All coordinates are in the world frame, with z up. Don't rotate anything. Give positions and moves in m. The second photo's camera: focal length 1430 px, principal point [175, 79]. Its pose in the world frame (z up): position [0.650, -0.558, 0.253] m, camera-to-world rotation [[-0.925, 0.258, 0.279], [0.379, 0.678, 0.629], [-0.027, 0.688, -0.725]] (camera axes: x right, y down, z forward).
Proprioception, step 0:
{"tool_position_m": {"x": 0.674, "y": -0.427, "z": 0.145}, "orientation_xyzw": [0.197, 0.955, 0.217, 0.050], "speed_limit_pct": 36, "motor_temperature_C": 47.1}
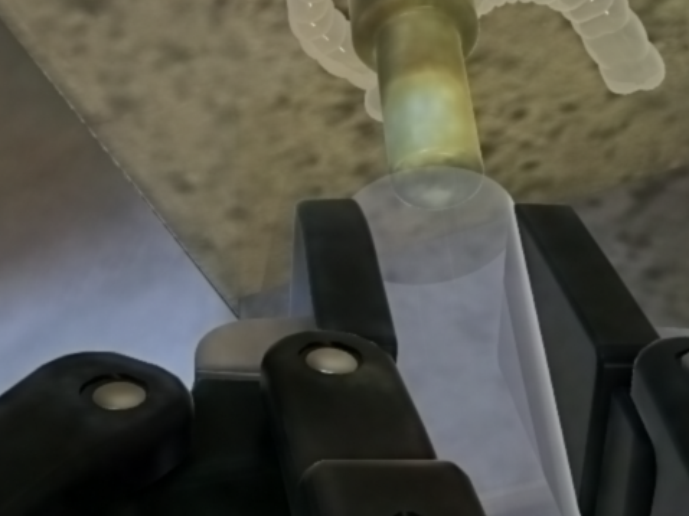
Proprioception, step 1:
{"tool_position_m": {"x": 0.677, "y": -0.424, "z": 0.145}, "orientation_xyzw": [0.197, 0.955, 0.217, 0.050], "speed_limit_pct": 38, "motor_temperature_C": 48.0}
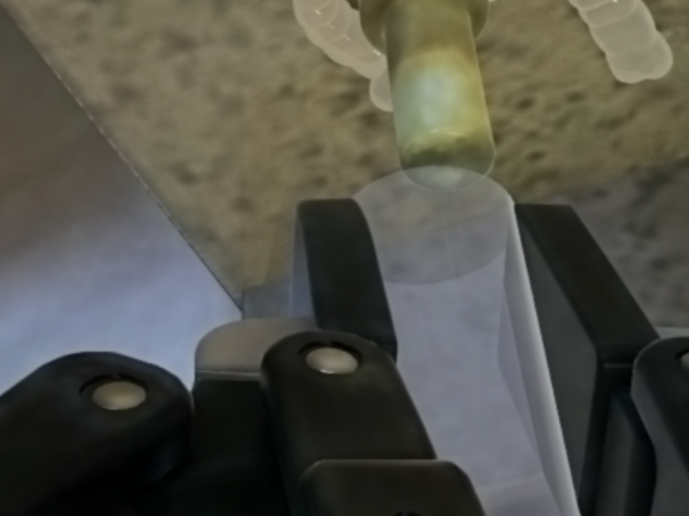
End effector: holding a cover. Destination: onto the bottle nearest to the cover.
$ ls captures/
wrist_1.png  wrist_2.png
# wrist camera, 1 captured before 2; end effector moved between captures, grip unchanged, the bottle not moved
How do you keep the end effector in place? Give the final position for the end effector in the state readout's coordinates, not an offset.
{"x": 0.677, "y": -0.424, "z": 0.145}
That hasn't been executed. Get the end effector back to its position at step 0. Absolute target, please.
{"x": 0.674, "y": -0.427, "z": 0.145}
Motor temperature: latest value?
48.0 C
